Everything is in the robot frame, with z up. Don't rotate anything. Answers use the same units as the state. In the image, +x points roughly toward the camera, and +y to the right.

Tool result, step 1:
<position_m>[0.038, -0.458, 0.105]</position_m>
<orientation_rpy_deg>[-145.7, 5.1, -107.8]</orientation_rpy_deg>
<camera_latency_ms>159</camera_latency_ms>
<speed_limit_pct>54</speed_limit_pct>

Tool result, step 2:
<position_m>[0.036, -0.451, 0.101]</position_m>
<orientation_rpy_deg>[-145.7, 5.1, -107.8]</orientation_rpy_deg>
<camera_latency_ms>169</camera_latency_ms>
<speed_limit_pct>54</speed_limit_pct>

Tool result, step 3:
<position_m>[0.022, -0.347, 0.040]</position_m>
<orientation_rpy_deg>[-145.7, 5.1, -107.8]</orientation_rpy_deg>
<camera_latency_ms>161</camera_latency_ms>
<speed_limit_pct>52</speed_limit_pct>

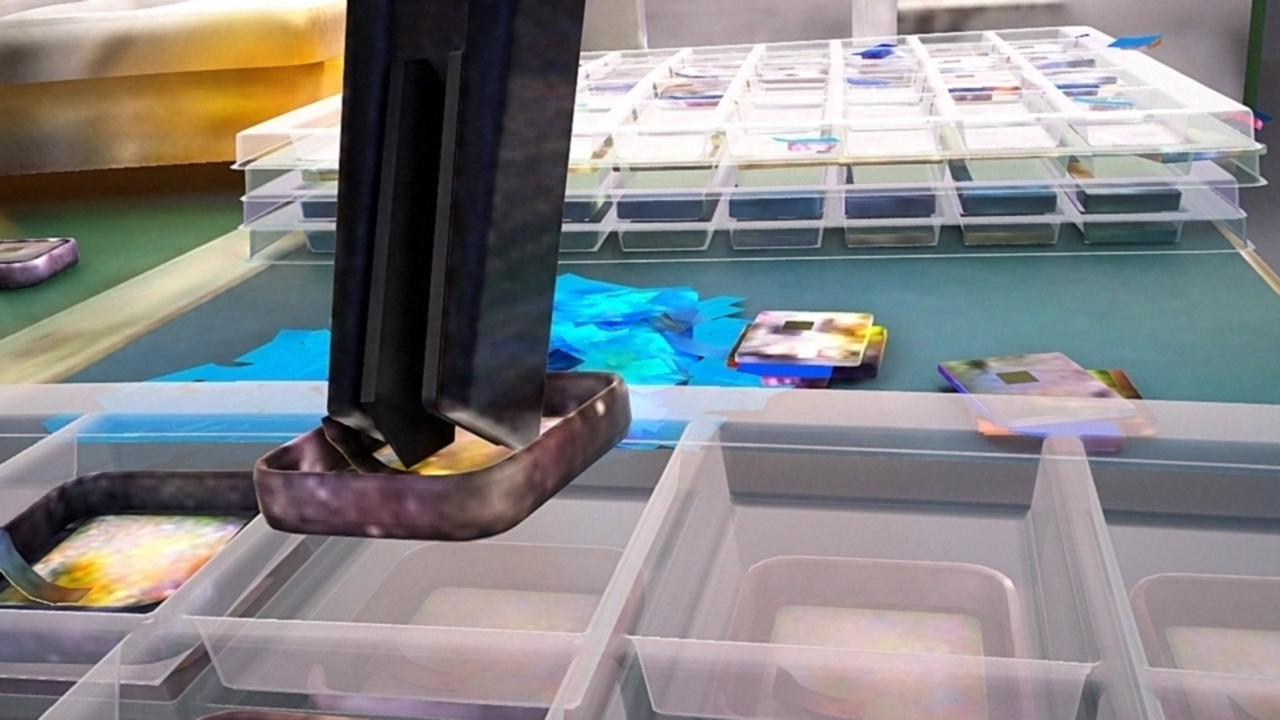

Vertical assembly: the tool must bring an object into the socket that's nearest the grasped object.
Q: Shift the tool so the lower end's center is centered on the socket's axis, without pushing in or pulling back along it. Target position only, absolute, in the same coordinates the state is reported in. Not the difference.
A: [0.025, -0.345, 0.040]

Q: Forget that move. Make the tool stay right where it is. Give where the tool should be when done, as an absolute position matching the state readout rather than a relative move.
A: [0.022, -0.347, 0.040]
